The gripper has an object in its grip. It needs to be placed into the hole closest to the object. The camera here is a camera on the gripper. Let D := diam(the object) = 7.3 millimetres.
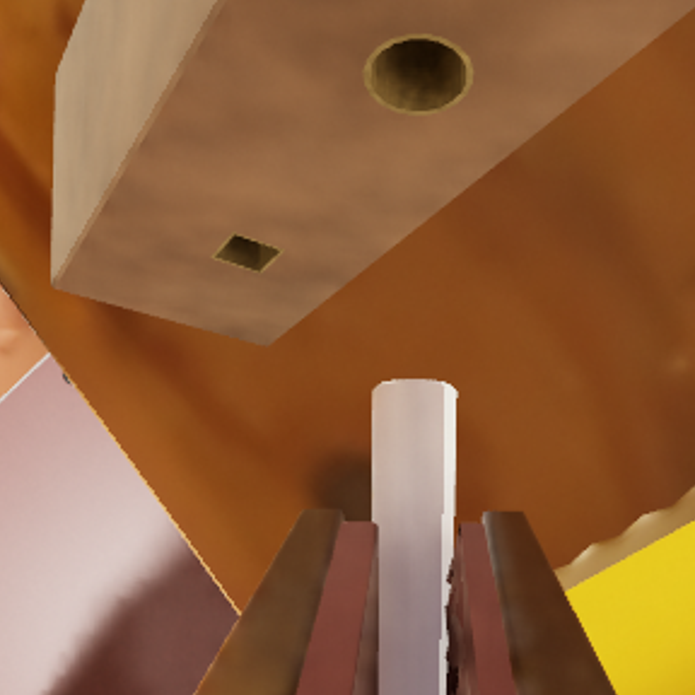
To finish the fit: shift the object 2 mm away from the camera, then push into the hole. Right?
Not yet. That move goes the wrong way. Tilt the object's rear end 11.6° towards the camera, pivoting on its leading end. Shift the object 2 mm towards the camera. Then guide it straight in.
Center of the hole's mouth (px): (418, 77)
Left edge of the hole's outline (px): (369, 77)
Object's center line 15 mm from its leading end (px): (412, 560)
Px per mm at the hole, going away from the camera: 8.6
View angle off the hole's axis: 52.7°
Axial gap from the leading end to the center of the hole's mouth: 26 mm
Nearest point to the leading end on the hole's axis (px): (416, 379)
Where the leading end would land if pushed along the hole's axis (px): (416, 90)
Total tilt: 11.6°
